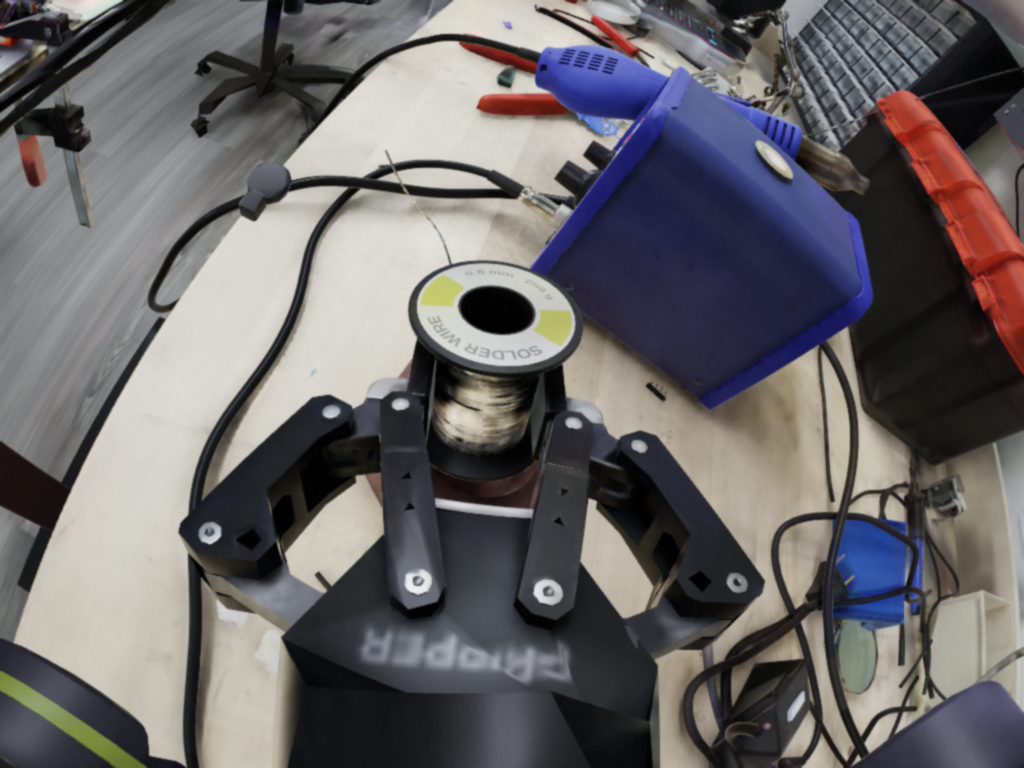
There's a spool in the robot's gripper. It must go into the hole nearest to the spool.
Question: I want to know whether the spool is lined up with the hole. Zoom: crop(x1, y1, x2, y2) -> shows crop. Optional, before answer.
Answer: crop(230, 40, 760, 570)
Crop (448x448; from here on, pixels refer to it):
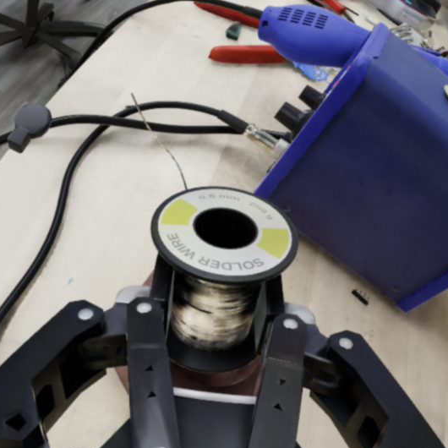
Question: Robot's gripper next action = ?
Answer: Tilt the spool's rear end 14° to the right and 17° toward the bottom of the picture, pivoting on its leading end. Move the spool 5.8 mm to the right and 1.9 mm toward the top of the picture. Then guide it straight in.
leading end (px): (209, 322)
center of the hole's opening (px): (213, 328)
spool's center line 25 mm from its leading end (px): (216, 283)
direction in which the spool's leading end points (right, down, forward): [-0.15, 0.68, 0.71]
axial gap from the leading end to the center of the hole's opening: 11.1 mm
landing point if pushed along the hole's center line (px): (201, 330)
